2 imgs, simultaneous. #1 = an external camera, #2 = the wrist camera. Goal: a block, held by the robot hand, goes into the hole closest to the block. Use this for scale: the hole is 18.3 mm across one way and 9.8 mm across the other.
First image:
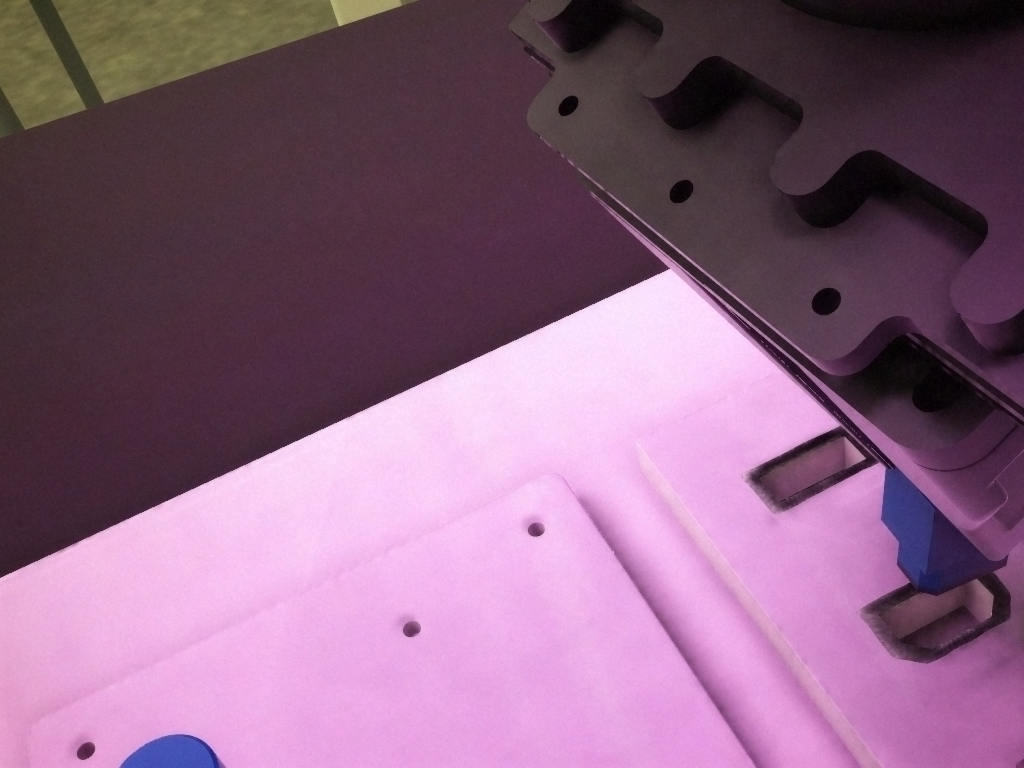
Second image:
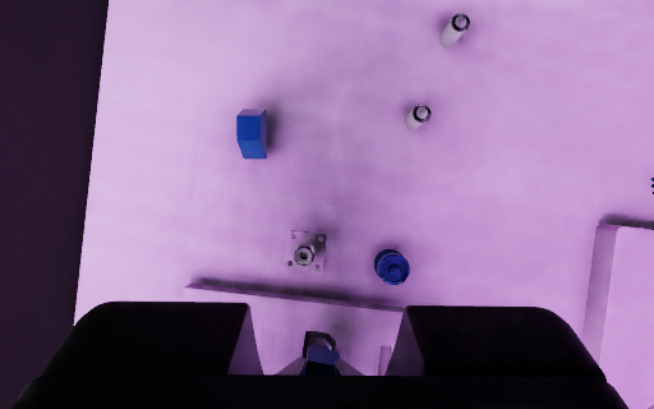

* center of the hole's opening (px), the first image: (942, 611)
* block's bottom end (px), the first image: (956, 562)
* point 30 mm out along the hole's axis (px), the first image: (953, 499)
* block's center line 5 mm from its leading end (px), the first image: (959, 543)
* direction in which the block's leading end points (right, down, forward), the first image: [0.16, 0.70, 0.70]
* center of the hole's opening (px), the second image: (318, 358)
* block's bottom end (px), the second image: (318, 365)
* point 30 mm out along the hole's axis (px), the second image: (317, 390)
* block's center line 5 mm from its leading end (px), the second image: (318, 369)
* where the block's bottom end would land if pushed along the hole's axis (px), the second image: (319, 353)
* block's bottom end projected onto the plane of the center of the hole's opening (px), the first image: (951, 605)

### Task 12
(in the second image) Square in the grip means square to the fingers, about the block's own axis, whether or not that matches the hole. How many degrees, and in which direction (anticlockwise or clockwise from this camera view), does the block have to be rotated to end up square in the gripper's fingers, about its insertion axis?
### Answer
9°, anticlockwise

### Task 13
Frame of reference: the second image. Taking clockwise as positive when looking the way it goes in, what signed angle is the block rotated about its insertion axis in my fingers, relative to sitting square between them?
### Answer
9°

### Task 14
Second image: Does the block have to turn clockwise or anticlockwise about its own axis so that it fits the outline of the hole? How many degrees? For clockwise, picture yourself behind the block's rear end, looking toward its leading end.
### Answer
anticlockwise, 4 degrees

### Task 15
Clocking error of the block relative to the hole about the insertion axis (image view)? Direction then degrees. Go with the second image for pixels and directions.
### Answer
CW 4 deg

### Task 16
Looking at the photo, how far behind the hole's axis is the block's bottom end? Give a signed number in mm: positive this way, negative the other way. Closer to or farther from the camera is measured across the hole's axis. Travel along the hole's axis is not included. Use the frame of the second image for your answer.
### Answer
-2.0

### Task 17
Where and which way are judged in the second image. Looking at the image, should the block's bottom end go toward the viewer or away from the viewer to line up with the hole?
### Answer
away

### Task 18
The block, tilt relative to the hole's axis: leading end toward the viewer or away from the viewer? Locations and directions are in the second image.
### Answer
away

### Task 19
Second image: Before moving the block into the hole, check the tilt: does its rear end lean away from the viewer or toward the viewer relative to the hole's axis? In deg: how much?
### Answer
toward, 2 degrees
